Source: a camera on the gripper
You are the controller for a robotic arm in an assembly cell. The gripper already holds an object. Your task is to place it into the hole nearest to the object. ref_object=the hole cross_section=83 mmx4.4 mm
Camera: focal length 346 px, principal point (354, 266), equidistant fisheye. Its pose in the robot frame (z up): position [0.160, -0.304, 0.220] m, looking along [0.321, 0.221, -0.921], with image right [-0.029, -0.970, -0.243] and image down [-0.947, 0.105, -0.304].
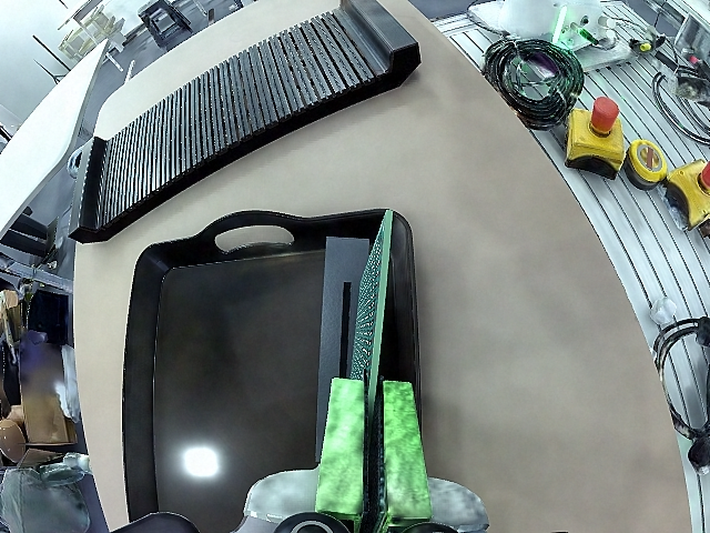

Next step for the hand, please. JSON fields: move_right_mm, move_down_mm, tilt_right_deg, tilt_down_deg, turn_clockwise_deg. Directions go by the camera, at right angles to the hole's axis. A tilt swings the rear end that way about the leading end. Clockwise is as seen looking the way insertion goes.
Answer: {"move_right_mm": -5.8, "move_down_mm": 1.1, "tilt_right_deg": 1, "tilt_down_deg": -1, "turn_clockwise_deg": -3}

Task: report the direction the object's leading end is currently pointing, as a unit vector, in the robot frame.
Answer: [0.14, 0.27, -0.95]

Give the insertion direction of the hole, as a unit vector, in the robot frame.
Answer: [0.13, 0.29, -0.95]

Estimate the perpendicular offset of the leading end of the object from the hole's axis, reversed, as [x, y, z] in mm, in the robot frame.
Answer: [-0.9, 5.6, 1.6]

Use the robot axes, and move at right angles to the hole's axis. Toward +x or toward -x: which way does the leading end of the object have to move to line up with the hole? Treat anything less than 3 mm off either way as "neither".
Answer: neither
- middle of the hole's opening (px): (344, 354)
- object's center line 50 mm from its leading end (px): (358, 360)
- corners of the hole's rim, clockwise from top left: (343, 282), (351, 282), (344, 425), (337, 425)
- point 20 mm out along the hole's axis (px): (344, 356)
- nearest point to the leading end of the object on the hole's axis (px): (344, 354)
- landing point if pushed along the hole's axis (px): (354, 352)
